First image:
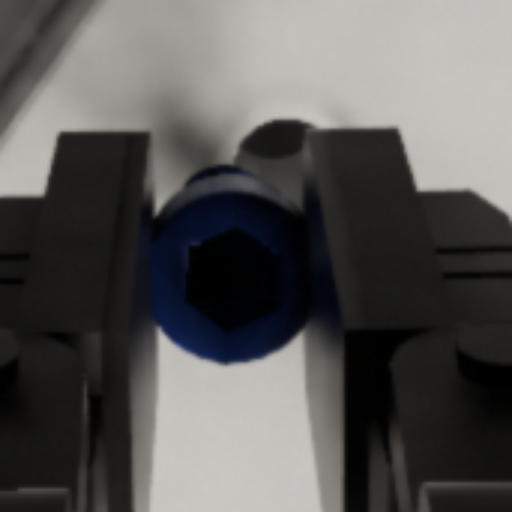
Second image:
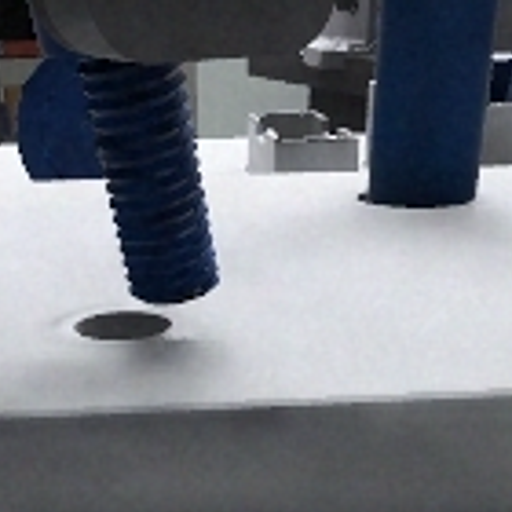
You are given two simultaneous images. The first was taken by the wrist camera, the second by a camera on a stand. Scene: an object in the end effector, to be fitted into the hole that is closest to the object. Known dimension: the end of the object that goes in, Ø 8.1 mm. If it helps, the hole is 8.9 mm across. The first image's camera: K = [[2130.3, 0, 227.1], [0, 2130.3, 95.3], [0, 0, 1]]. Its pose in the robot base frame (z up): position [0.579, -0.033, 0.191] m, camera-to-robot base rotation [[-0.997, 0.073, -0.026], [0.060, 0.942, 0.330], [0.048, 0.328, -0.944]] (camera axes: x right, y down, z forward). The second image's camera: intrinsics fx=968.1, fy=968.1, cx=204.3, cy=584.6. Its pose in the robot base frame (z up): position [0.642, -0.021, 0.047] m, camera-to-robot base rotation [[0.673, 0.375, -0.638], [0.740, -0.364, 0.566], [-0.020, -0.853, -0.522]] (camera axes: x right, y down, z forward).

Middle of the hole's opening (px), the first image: (285, 169)
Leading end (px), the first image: (223, 211)
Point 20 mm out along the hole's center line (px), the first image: (304, 262)
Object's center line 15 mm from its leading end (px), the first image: (227, 244)
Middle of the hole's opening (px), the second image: (122, 324)
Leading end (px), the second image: (174, 287)
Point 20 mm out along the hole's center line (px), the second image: (106, 84)
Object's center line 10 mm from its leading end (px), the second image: (151, 171)
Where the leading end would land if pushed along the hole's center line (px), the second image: (176, 332)
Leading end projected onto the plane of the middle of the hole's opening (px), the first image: (221, 193)
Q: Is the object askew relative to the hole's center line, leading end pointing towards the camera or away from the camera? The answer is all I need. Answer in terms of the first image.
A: Away
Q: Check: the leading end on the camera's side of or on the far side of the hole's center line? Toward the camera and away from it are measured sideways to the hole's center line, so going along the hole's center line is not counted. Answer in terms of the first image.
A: Far side
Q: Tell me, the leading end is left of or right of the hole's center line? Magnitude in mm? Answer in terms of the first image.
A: 6 mm left
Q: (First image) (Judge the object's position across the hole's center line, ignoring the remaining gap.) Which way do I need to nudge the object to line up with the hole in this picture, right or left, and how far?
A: Right, 6 mm
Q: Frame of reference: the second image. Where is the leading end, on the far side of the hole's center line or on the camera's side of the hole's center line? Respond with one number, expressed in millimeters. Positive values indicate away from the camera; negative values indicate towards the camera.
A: -3
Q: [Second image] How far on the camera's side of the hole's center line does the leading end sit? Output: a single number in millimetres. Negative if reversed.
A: 3
